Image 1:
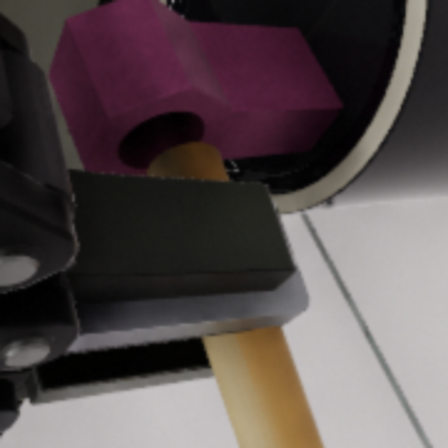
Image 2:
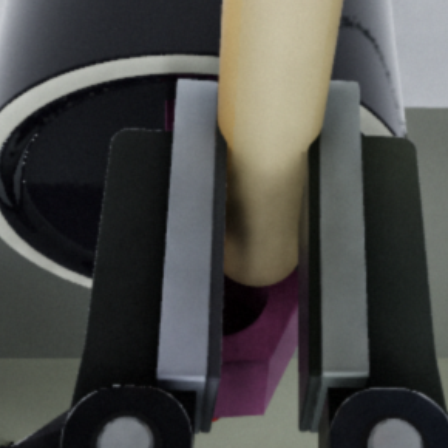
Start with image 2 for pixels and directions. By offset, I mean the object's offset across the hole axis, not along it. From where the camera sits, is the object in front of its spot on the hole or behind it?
behind
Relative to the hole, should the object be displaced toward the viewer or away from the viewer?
Toward the viewer
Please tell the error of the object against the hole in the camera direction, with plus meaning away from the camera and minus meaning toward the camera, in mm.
+7 mm
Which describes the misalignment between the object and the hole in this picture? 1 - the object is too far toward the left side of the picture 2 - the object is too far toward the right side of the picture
2
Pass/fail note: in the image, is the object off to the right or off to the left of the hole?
Off to the right
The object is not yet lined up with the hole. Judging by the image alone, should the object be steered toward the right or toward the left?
Toward the left
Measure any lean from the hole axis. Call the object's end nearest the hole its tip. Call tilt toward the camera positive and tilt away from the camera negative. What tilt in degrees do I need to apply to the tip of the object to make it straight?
+5°
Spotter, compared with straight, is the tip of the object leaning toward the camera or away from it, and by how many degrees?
Away from the camera, 5°
